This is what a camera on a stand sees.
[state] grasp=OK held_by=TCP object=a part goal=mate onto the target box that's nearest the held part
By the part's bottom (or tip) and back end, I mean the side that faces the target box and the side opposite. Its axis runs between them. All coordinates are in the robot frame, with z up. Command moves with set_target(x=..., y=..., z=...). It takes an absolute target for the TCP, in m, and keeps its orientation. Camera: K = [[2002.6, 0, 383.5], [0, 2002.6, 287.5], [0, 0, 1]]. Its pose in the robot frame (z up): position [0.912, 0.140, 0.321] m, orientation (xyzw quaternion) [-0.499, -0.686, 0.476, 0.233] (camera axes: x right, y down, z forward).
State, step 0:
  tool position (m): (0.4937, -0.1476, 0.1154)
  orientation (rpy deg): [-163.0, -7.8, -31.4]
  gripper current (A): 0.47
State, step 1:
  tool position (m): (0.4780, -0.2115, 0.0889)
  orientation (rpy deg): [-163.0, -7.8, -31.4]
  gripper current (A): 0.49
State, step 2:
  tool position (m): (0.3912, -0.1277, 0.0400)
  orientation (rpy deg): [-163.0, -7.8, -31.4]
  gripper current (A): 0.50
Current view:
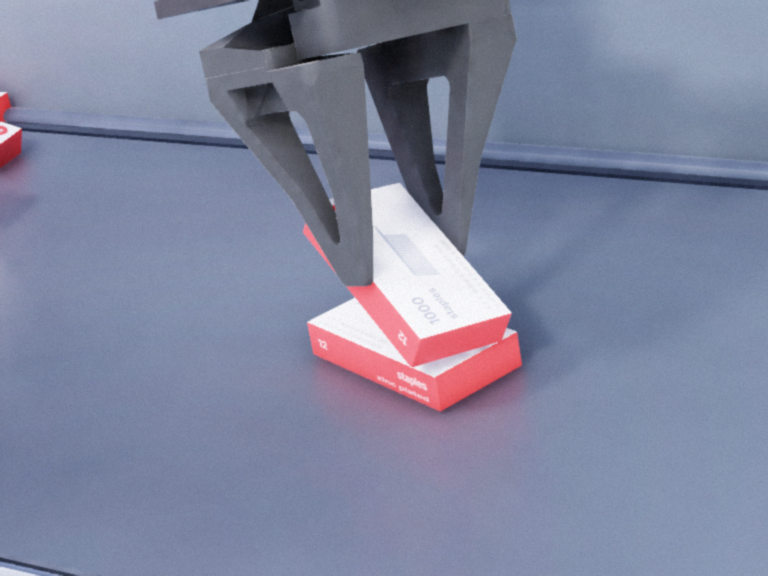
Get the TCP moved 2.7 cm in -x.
set_target(x=0.3642, y=-0.1277, z=0.0400)
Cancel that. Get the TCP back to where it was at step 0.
set_target(x=0.4937, y=-0.1476, z=0.1154)
